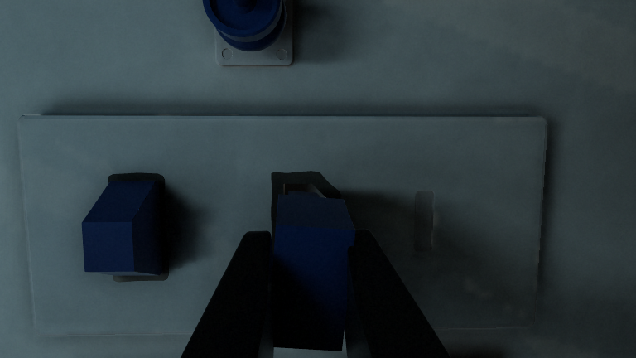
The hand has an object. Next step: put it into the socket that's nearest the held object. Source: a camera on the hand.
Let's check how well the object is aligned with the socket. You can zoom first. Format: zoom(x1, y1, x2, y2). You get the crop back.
zoom(220, 160, 380, 320)
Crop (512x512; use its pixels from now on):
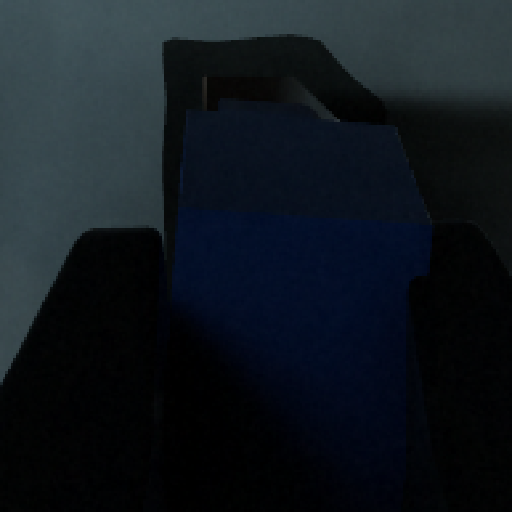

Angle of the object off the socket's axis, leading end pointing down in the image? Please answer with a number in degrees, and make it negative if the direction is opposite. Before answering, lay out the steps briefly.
Leading end at (269, 222)
20 mm back along its center line: (276, 360)
If it were straight, that would be at (274, 313)
The difference has a component of 48.4 px down in the image
At about 18.44 px/mm, that's 48.4 / 18.44 = 2.6 mm
Its rear end leans asin(2.6 / 20) = 7° that way, so its leading end points up in the image
So: -7

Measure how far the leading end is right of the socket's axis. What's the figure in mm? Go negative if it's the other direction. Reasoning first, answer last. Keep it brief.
Leading end at (269, 222), socket at (273, 204)
Gap along the axis ≈ 6.4 mm
Pushed straight in, it lands at (268, 200)
Its miss has a component of 4.9 px left
Scale that way ≈ 14.2 px/mm
Offset = 4.9 / 14.2 = 0.3 mm
So: -0.3

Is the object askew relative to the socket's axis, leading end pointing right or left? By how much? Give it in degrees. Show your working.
Leading end at (269, 222)
20 mm back along its center line: (276, 360)
If it were straight, that would be at (274, 313)
The difference has a component of 1.7 px right
At about 19.06 px/mm, that's 1.7 / 19.06 = 0.1 mm
Its rear end leans asin(0.1 / 20) = 0° that way
So: 0°
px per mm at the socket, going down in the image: 13.9
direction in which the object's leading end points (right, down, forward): [-0.05, -0.26, 0.97]
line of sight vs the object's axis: 21°
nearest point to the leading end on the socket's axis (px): (275, 226)
